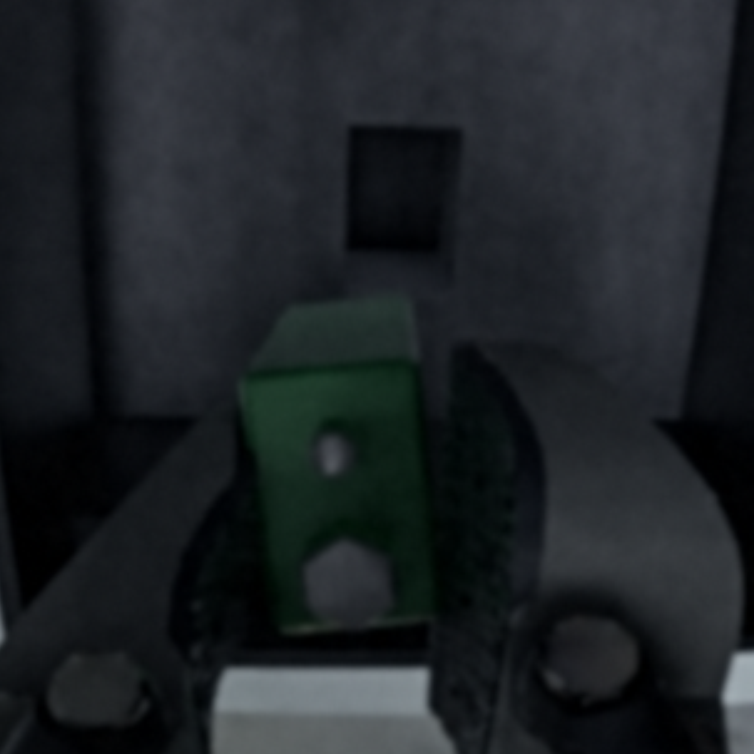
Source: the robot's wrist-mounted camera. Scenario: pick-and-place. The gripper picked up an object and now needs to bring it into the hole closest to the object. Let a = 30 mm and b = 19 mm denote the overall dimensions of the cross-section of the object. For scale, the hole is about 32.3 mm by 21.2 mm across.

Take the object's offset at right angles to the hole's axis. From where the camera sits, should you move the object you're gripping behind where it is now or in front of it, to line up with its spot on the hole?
In front

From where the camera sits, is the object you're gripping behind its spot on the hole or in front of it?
Behind

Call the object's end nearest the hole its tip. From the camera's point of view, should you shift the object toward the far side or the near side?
The near side

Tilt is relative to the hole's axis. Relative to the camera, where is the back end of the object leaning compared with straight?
Toward the camera

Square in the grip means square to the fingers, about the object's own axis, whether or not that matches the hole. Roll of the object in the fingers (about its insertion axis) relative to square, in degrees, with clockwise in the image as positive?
-6.6°

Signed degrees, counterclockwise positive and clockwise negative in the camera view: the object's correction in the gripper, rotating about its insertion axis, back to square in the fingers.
-6.6°

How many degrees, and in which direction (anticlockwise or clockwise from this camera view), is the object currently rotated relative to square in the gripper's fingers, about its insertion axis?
6.6°, anticlockwise

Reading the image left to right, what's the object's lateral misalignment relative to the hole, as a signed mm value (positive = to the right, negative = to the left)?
-12.5 mm

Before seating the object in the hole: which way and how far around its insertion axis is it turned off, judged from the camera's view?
counterclockwise 7.8°

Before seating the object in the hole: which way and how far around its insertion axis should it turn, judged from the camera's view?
clockwise 7.8°
